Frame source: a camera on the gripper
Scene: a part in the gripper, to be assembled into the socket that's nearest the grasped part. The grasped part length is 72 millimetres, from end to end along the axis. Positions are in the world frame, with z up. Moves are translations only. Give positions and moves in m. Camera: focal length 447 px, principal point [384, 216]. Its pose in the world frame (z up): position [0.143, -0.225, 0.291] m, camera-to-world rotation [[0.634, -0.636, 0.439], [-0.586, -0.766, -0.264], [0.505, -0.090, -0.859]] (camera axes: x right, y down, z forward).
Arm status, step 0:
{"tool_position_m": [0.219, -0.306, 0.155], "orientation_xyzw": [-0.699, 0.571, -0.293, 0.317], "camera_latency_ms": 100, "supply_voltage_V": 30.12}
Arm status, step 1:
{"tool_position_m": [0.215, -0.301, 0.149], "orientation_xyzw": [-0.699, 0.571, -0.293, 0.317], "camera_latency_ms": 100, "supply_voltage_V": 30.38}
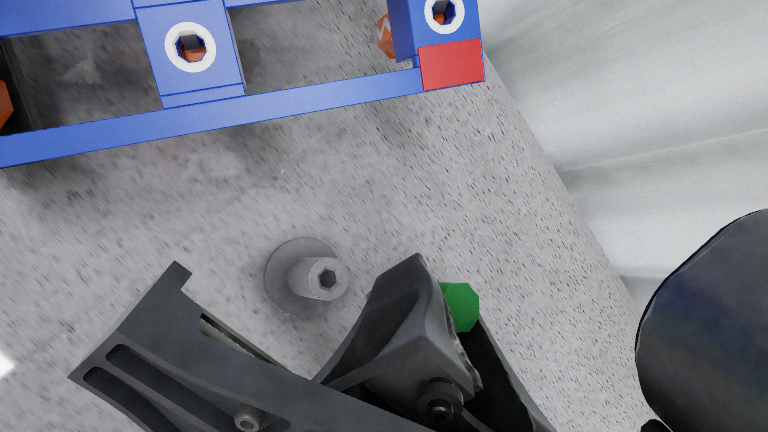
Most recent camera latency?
100 ms
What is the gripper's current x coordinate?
0.215 m
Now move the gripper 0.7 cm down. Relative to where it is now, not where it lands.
[0.000, 0.000, -0.007]
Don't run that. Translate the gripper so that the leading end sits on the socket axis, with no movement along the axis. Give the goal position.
[0.214, -0.290, 0.149]
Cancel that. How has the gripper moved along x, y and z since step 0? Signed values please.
[-0.004, 0.005, -0.006]
